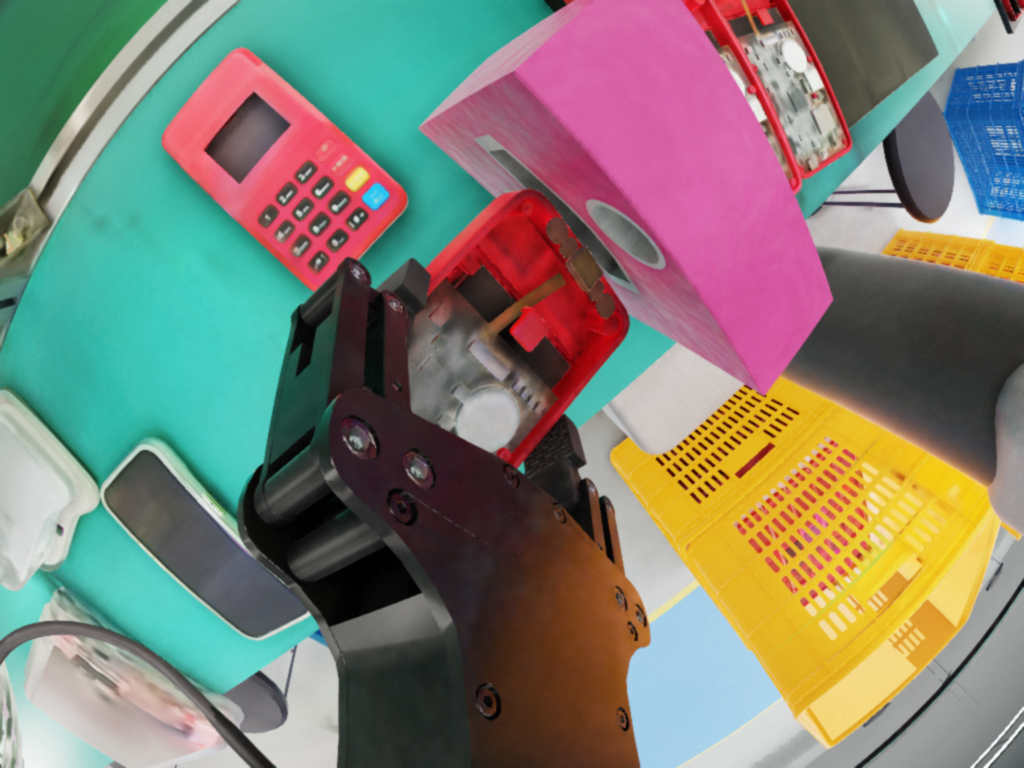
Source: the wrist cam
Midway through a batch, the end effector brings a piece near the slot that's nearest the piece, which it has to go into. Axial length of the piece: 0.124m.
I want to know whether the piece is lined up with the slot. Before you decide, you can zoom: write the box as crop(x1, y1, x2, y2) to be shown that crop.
crop(390, 70, 820, 500)
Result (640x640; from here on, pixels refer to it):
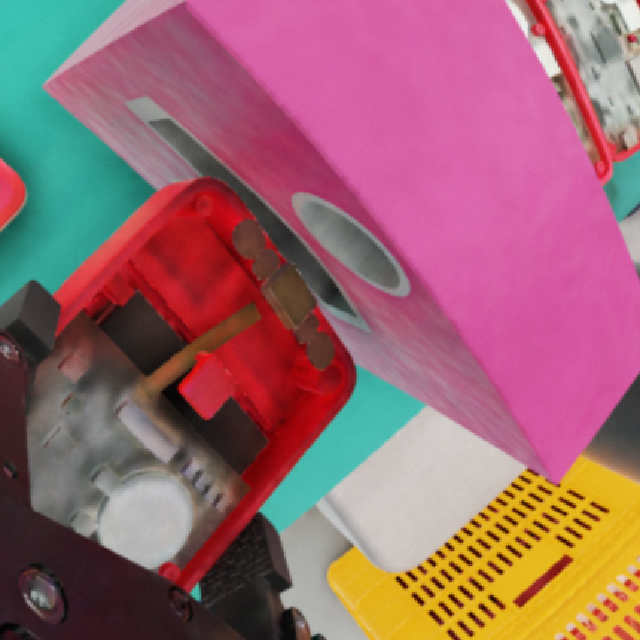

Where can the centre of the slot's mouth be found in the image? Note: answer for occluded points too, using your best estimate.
(265,222)

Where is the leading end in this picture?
(286,277)

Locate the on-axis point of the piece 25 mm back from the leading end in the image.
(211,361)

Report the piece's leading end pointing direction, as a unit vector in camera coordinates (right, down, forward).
[0.64, -0.76, 0.12]

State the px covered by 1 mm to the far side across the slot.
1.1

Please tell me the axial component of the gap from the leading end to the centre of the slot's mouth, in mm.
6.3 mm

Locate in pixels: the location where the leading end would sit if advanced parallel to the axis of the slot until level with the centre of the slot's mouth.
(305,256)

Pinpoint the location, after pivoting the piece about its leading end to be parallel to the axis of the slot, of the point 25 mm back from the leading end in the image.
(210,366)

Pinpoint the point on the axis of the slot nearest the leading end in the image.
(246,243)

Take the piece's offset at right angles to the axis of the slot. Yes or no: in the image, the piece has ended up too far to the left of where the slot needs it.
No

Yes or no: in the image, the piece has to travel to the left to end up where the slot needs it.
Yes

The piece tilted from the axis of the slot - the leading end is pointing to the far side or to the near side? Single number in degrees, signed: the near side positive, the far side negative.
-14

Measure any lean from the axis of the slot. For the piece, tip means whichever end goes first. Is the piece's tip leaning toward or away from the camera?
It's leaning away from the camera.

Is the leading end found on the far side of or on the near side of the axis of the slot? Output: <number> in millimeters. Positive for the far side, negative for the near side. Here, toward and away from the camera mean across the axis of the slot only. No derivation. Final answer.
-0.3
